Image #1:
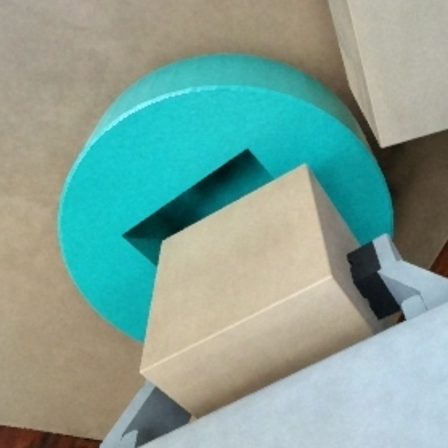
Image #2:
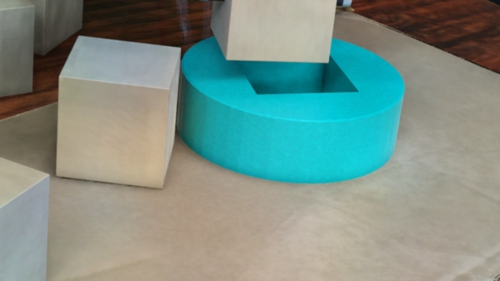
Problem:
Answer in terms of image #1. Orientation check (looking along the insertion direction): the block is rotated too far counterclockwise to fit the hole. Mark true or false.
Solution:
False

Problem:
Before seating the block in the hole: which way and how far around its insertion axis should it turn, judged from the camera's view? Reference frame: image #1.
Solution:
counterclockwise 5°

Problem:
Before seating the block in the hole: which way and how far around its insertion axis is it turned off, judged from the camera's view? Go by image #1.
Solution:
clockwise 5°

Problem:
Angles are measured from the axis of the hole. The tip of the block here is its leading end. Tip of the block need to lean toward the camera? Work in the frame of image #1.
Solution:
No

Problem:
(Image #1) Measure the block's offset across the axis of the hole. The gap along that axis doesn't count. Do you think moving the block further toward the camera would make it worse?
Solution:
Yes

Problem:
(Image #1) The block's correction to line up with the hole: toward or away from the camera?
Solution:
Away

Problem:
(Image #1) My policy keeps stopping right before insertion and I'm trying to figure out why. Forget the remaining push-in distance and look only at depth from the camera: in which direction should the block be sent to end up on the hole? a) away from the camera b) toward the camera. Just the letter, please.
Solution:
a

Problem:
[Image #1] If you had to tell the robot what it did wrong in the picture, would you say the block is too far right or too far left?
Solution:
I'd say it's too far right.

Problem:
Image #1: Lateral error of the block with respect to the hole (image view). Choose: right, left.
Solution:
Right
